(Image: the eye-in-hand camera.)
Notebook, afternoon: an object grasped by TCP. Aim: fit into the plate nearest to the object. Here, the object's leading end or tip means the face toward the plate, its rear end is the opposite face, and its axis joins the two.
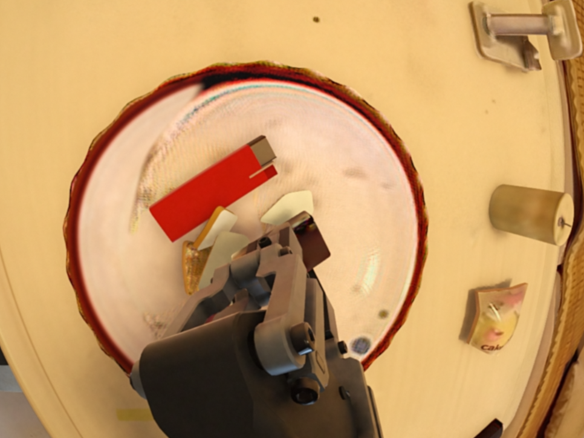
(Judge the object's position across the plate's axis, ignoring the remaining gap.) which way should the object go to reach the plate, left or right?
left
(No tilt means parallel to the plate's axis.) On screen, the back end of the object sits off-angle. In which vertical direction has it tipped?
Down
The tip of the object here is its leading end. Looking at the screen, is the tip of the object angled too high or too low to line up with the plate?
Too high
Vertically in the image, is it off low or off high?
High
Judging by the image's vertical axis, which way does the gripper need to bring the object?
Down
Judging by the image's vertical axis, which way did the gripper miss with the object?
Up
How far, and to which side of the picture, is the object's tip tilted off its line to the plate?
6° to the right
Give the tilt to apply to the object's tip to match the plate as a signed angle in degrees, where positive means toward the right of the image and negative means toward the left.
-6°
